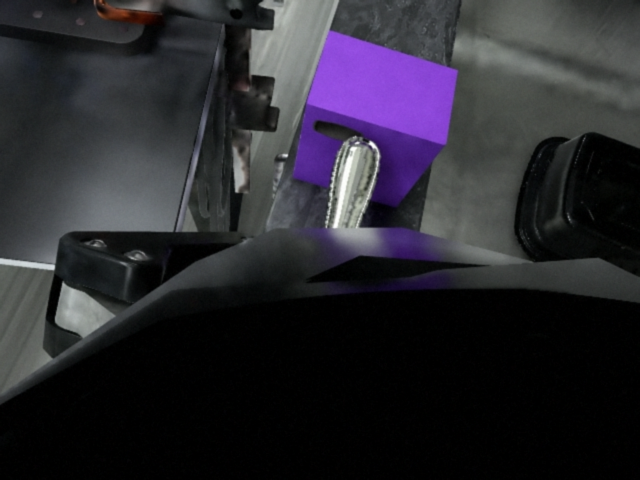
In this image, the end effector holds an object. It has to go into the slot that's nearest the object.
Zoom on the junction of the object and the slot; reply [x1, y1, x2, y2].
[280, 80, 430, 230]
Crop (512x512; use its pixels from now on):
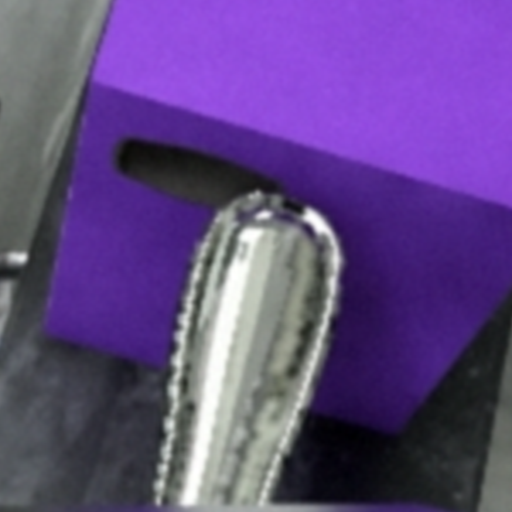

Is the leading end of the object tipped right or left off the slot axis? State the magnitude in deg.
0°

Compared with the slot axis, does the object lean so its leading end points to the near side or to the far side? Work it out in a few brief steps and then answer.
Leading end at (284, 202)
30 mm back along its center line: (231, 410)
If it were straight, that would be at (236, 399)
The difference has a component of 14.4 px to the far side
At about 3.64 px/mm, that's 14.4 / 3.64 = 4.0 mm
Its back end leans asin(4.0 / 30) = 8° that way, so its leading end points to the near side
Final answer: near side

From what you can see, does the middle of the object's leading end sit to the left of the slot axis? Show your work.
Leading end at (284, 202), slot at (198, 178)
Gap along the axis ≈ 1.7 mm
Pushed straight in, it lands at (287, 191)
Its miss has a component of 89.4 px right
Scale that way ≈ 7.49 px/mm
Offset = 89.4 / 7.49 = 11.9 mm
Final answer: no

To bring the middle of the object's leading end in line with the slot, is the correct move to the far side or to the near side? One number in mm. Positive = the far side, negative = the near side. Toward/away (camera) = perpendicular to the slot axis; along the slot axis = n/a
2.0

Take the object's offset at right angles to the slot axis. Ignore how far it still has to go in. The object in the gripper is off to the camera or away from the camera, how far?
To the camera, 2.0 mm.

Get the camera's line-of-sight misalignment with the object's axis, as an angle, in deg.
62°

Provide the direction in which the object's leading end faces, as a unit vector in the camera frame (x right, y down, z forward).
[0.25, -0.94, 0.23]

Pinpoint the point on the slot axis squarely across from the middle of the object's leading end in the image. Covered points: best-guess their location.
(195, 188)

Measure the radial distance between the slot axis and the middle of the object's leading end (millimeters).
12.1 mm
